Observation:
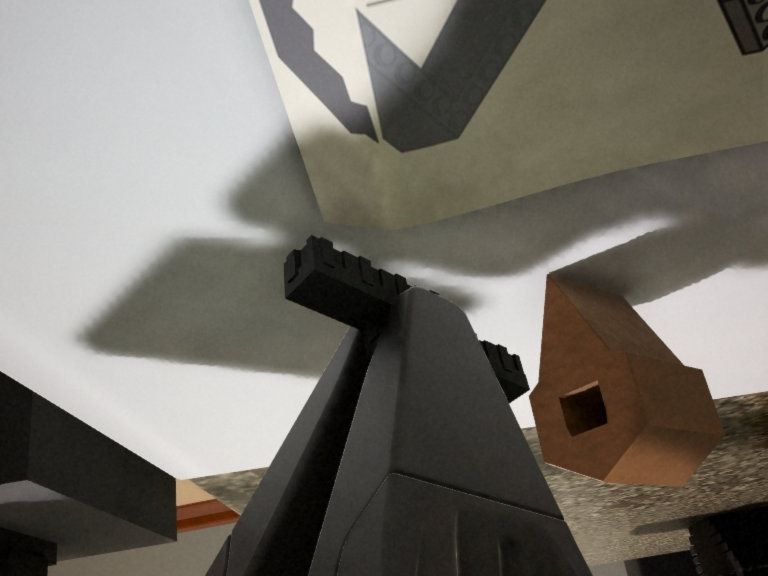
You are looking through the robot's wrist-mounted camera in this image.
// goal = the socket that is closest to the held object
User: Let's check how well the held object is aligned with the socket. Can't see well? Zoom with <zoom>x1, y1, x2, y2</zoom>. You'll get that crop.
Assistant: <zoom>460, 310, 680, 530</zoom>
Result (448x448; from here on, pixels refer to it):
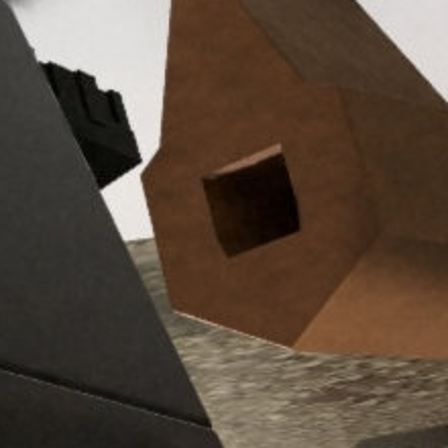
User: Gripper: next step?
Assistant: Swing the held object's tail end 11° down in the image and 4° toward the camera, pivoting on its leading end. Turn it 11° clockwise, as seen from its tail end. Shift the held object 2.5 mm down in the image and 0.6 mm away from the camera. Then push it straight in.
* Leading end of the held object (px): (103, 150)
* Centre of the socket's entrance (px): (251, 202)
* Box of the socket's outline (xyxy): [200, 143, 304, 260]
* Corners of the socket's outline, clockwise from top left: (200, 177), (280, 143), (304, 229), (222, 260)
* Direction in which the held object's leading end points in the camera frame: [0.77, 0.36, 0.53]
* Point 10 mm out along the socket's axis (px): (179, 192)
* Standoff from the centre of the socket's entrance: 20.9 mm
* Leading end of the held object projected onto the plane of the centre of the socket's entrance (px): (260, 175)
